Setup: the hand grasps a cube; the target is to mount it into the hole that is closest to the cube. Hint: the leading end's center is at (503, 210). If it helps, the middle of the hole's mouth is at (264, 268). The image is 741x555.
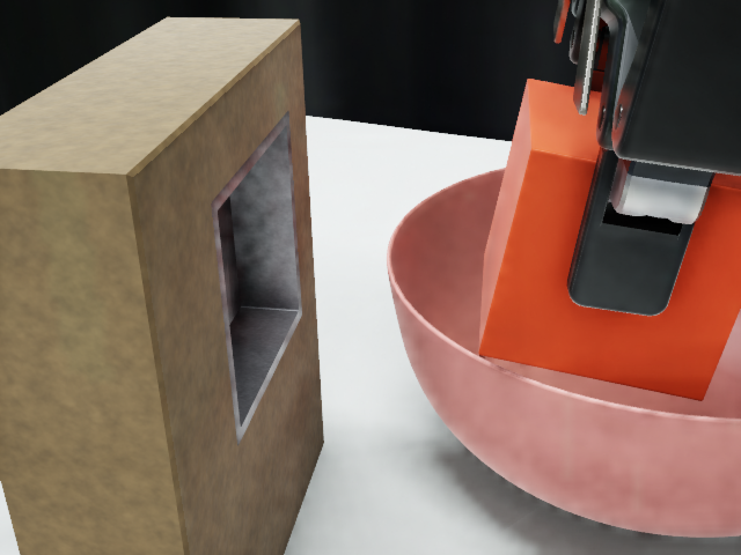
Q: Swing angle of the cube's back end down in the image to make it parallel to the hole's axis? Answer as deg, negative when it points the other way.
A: -8.3

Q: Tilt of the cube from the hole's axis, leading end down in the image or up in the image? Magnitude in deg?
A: up, 8.3 deg

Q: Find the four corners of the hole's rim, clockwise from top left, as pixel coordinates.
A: (286, 125), (298, 310), (240, 427), (217, 210)

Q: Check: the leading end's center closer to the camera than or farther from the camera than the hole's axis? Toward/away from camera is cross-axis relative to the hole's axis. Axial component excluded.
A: farther

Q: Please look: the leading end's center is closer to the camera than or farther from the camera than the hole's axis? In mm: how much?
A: farther, 17.1 mm

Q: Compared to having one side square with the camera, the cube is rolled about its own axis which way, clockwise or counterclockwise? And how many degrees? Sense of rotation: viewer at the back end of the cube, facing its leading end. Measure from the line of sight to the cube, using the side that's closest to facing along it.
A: counterclockwise, 23.1 deg

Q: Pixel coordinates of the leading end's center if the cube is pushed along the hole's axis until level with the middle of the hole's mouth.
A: (286, 199)

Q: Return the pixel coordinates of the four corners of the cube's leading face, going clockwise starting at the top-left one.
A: (527, 77), (531, 148), (477, 355), (483, 255)

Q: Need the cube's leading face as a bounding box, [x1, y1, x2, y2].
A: [477, 77, 531, 355]

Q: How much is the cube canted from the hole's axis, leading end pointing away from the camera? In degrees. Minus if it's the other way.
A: -7.0

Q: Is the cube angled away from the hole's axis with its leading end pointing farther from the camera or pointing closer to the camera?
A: closer

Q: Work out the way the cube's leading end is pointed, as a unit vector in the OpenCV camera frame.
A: [-0.98, -0.20, 0.04]

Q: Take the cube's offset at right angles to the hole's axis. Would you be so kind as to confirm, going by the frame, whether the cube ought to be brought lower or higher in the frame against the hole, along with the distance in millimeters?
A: Lower, 17.7 mm
